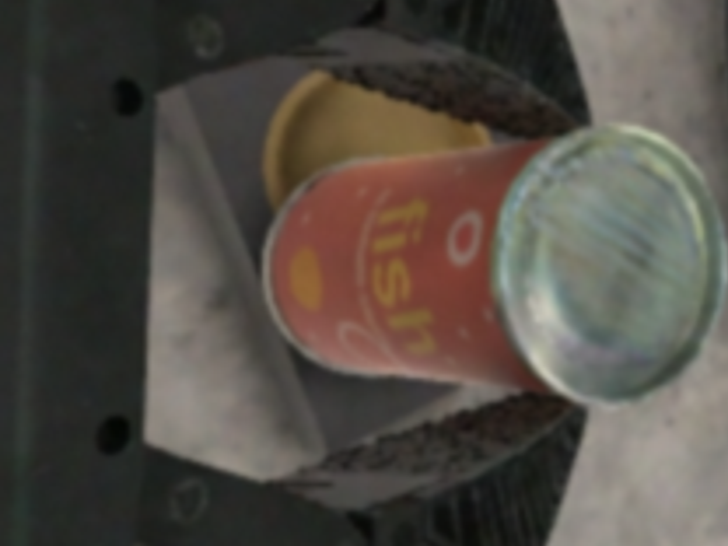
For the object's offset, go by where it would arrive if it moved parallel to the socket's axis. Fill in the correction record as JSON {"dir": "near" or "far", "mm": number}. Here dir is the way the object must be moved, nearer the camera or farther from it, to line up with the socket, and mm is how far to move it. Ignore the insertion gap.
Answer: {"dir": "far", "mm": 8}

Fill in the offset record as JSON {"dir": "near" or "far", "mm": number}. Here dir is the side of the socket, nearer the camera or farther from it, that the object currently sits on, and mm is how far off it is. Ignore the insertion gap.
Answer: {"dir": "near", "mm": 8}

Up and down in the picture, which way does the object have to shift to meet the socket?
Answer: Up

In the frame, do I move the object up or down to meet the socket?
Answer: up
